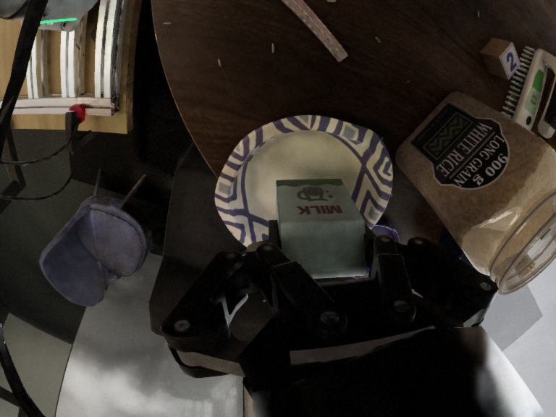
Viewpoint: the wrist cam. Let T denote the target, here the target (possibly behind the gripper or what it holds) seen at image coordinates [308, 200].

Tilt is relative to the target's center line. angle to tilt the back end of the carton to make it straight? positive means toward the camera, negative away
-4.3°
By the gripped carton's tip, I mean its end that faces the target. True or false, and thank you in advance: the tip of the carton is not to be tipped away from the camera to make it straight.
True
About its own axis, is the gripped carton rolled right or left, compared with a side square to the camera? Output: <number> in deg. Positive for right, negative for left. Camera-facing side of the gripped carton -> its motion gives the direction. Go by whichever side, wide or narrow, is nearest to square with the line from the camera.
15.5
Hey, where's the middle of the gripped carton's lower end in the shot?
[306, 205]
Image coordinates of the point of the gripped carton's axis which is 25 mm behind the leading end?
[311, 224]
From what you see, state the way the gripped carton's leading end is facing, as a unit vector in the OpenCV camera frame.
[-0.05, -0.56, 0.82]
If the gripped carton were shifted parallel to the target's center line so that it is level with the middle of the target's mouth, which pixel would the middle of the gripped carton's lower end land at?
[305, 202]
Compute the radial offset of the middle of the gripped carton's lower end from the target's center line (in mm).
2.5
